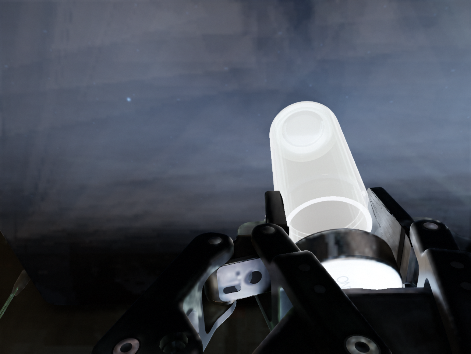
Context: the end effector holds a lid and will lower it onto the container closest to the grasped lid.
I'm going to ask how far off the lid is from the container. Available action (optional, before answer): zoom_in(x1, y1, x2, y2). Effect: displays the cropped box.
zoom_in(230, 140, 400, 310)
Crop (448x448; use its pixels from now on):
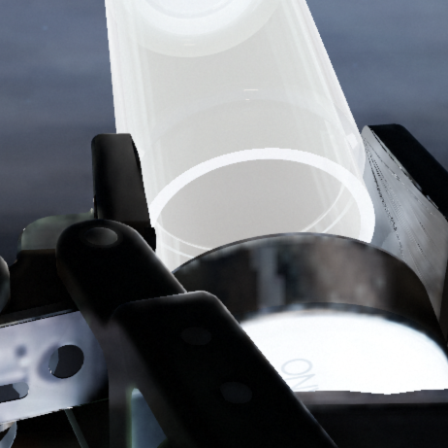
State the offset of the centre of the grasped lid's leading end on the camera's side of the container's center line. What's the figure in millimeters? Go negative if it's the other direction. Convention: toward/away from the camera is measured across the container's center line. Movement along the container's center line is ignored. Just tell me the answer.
-3
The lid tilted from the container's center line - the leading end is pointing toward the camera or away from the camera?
Toward
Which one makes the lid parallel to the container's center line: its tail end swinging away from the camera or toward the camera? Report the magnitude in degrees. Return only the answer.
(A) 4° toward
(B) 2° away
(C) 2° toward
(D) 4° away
A
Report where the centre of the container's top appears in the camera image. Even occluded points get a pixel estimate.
[255, 236]
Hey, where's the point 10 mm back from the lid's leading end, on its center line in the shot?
[290, 383]
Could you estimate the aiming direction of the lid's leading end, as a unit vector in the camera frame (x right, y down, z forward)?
[0.02, -0.65, 0.76]
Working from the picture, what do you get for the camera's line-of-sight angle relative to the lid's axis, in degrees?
56°
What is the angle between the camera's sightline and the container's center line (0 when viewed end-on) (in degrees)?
47°
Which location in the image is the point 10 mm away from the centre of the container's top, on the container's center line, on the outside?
[266, 282]
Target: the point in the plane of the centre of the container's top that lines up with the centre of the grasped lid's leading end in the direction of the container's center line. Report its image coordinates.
[259, 246]
